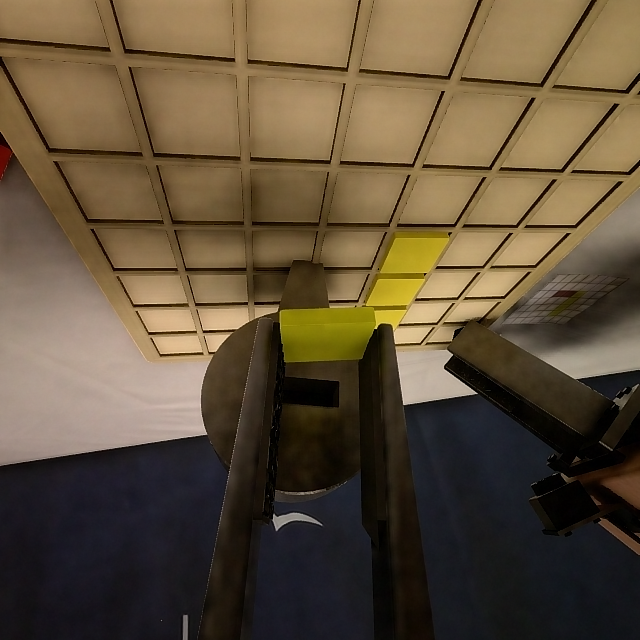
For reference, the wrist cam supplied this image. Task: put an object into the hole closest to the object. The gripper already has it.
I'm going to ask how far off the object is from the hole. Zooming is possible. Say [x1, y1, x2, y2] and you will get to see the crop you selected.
[230, 250, 420, 440]
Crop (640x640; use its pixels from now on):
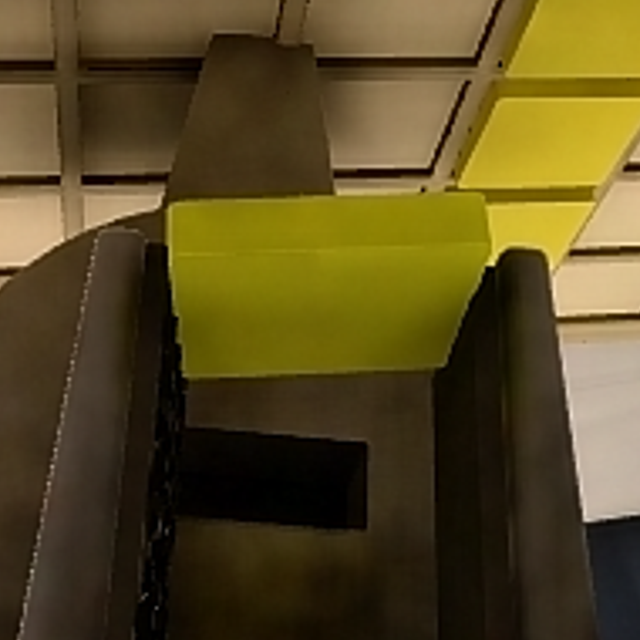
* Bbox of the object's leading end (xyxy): [179, 320, 448, 380]
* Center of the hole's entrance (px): (233, 474)

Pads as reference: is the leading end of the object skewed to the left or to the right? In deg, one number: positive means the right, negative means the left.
0.0
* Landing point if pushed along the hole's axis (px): (277, 454)

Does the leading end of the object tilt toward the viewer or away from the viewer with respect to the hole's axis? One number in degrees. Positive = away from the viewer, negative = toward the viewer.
3.3

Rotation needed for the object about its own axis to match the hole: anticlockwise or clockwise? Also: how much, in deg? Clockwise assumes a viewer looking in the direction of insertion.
Clockwise, 6.2 degrees

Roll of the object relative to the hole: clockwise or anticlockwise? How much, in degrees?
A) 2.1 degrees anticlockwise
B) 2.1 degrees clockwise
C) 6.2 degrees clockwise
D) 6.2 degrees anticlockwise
D
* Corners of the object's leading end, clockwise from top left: (179, 331), (442, 320), (448, 369), (180, 380)

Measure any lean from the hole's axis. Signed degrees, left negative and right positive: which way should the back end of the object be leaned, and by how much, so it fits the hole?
+4.6°

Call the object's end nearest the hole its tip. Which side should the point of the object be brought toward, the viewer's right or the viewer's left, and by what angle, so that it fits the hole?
The viewer's left, 4.6°
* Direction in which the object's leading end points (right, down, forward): [-0.05, 0.47, 0.88]

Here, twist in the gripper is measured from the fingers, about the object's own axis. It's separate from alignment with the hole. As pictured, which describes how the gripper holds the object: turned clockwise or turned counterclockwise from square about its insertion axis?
It's held turned counterclockwise from square.

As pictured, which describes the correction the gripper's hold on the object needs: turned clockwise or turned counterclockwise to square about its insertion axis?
It needs to be turned clockwise.
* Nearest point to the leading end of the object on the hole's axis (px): (260, 373)
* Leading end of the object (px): (313, 350)

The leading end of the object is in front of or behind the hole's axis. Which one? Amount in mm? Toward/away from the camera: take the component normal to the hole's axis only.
Behind, 3.9 mm
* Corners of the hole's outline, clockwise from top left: (100, 418), (368, 442), (367, 531), (89, 508)
